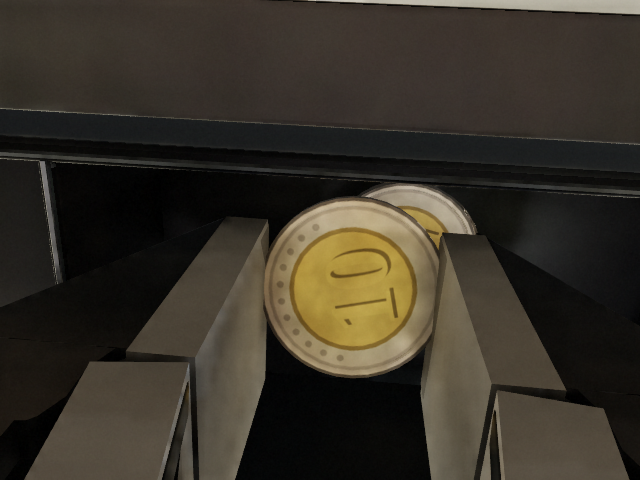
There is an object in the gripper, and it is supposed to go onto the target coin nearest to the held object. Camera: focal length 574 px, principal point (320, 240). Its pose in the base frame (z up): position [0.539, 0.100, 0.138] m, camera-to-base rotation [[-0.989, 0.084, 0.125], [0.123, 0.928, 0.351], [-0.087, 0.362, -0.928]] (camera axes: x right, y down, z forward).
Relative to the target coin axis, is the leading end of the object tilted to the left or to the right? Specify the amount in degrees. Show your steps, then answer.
Leading end at (352, 286)
10 mm back along its center line: (351, 307)
If it were straight, that would be at (350, 320)
The difference has a component of 1.8 px to the right
At about 7.69 px/mm, that's 1.8 / 7.69 = 0.2 mm
Its back end leans asin(0.2 / 10) = 1° that way, so its leading end points to the left
So: 1° left
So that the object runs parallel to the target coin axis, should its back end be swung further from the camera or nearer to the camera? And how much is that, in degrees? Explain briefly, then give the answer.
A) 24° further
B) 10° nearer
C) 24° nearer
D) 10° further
Leading end at (352, 286)
10 mm back along its center line: (351, 307)
If it were straight, that would be at (350, 320)
The difference has a component of 12.5 px nearer to the camera
At about 6.82 px/mm, that's 12.5 / 6.82 = 1.8 mm
Its back end leans asin(1.8 / 10) = 10° that way, so its leading end points further from the camera
So: D
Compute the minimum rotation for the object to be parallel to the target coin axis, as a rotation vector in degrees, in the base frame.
[-10, 2, 0]
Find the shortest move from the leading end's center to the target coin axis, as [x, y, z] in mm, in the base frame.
[-7.9, 4.8, 0.0]
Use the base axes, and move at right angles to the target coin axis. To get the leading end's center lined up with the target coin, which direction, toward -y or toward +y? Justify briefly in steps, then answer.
Move to the right ≈ 8.2 mm, along [-1.00, 0.06, 0.00]
Move further from the camera ≈ 4.3 mm, along [0.06, 1.00, 0.00]
y: 8.2 × 0.06 + 4.3 × 1.0 = 4.8 mm
So: +y
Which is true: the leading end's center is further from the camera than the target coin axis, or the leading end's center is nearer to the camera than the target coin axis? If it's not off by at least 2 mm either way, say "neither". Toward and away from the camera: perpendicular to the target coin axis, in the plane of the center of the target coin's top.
nearer
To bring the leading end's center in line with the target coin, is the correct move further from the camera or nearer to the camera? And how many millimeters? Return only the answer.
4.3 mm further
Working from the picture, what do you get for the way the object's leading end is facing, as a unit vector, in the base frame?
[0.03, 0.18, -0.98]
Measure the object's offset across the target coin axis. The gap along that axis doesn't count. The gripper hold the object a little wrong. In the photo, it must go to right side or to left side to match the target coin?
Right side
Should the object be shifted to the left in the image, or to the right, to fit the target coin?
It should be shifted to the right.
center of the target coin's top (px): (402, 253)
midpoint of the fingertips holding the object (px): (347, 312)
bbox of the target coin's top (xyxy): [330, 183, 476, 317]
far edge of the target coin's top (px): (403, 318)
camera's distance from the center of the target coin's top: 10.7 cm
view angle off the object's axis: 15°
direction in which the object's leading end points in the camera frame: [0.07, -0.18, 0.98]
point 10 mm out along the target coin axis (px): (405, 276)
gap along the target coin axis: 22.5 mm
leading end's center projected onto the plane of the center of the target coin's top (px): (357, 233)
